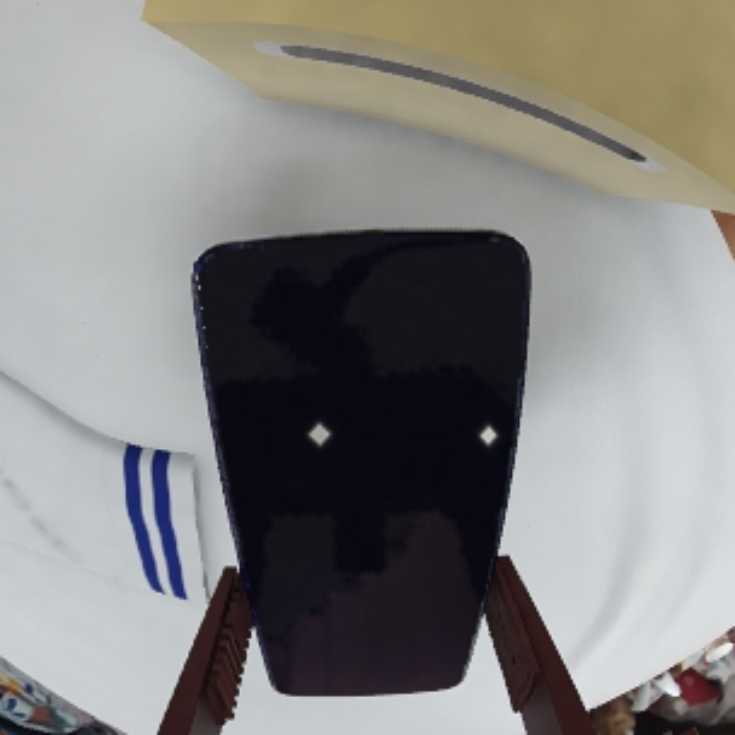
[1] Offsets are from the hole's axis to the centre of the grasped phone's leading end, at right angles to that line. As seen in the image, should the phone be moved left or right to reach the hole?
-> Right
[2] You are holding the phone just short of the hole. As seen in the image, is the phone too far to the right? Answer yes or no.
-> No
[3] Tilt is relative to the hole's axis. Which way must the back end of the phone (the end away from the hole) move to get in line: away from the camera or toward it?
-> Away from the camera
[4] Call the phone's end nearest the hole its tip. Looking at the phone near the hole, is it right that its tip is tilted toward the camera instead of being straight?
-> No
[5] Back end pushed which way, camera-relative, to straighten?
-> Away from the camera.
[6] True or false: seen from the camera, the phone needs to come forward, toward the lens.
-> True
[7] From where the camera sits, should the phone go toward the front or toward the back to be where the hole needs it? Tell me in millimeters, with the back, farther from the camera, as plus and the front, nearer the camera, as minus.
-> -5 mm
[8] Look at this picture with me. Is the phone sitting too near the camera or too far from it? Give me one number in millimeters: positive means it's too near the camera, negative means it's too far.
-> -5 mm
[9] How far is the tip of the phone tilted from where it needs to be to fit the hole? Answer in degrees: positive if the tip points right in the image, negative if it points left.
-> -16°
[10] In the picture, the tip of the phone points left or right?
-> left
